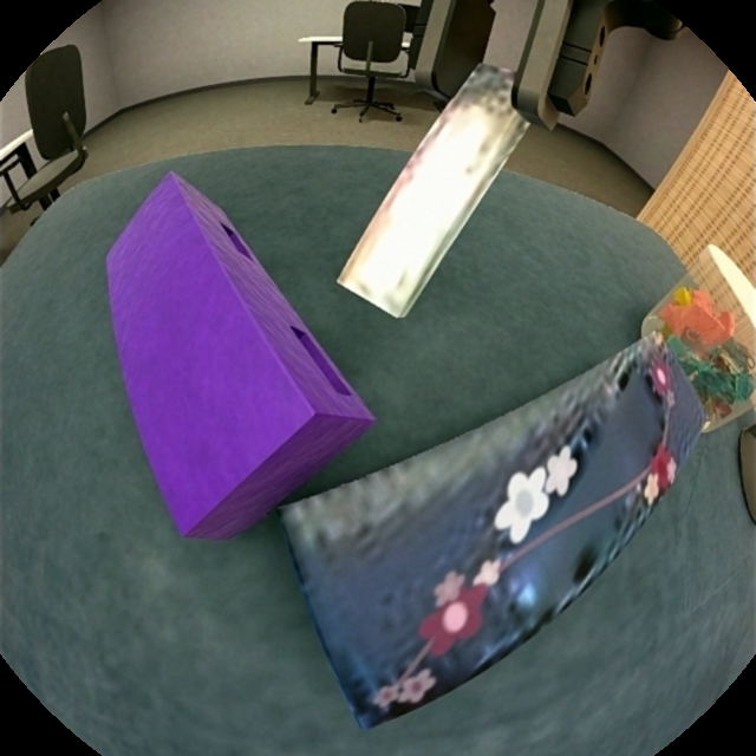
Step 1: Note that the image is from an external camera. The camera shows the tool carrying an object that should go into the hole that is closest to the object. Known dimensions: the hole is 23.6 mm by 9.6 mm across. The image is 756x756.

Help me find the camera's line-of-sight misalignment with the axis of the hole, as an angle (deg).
76.9°
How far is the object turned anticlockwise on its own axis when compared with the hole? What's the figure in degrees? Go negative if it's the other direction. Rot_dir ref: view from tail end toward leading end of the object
0.7
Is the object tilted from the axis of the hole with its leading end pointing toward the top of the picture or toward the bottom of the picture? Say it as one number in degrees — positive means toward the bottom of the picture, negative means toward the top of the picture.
17.7
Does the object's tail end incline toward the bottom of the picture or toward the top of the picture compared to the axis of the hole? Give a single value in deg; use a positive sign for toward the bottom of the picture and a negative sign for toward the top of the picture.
-17.7
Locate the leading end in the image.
x=370, y=301
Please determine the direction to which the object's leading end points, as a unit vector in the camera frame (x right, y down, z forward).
[-0.50, 0.83, 0.25]
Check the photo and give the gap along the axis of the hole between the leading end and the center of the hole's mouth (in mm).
19.0 mm
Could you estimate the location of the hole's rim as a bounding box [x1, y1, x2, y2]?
[290, 326, 350, 395]
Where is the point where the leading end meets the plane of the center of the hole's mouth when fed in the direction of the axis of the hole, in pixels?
x=314, y=353
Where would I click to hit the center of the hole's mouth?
x=319, y=359
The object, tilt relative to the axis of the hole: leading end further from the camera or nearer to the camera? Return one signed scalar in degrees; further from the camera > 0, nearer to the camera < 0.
4.5
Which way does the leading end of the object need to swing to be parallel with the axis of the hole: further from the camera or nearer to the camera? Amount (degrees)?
Nearer, 4.5°
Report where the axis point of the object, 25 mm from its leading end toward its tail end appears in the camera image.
x=422, y=216
